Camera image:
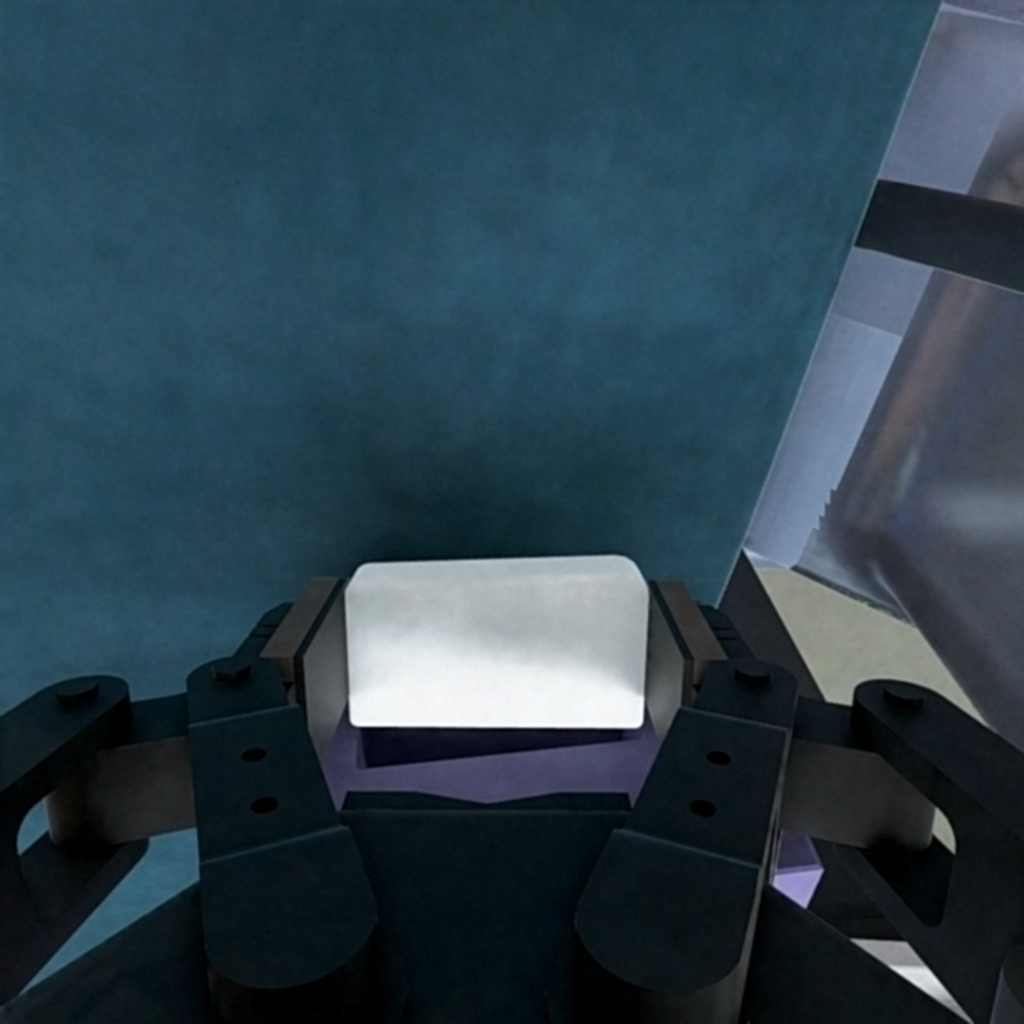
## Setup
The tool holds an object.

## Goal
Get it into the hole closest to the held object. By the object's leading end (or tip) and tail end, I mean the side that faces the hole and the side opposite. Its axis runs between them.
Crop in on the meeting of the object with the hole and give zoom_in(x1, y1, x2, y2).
zoom_in(230, 510, 720, 1000)
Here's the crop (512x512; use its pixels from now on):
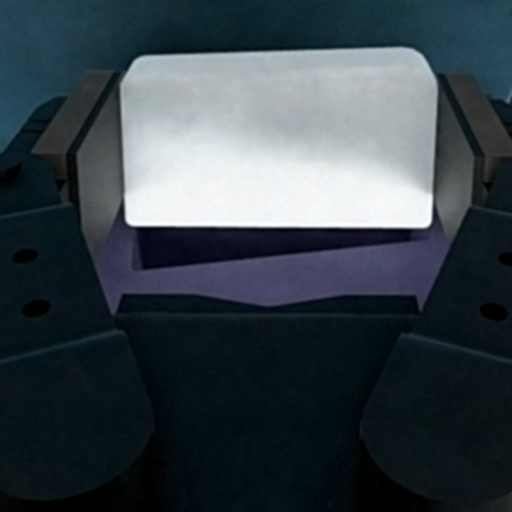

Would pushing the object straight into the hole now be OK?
No. Swing the object's tail end 24 degrees toward the viewer, pivoting on its leading end. Turn it 7 degrees anticlockwise, as seen from its tail end. Shift the object 1 mm away from the viewer. Then slide it straight in.
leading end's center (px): (279, 212)
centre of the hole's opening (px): (280, 227)
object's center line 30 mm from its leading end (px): (279, 61)
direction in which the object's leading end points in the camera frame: [-0.01, 0.97, 0.25]
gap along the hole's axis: 5 mm
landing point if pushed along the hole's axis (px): (279, 229)
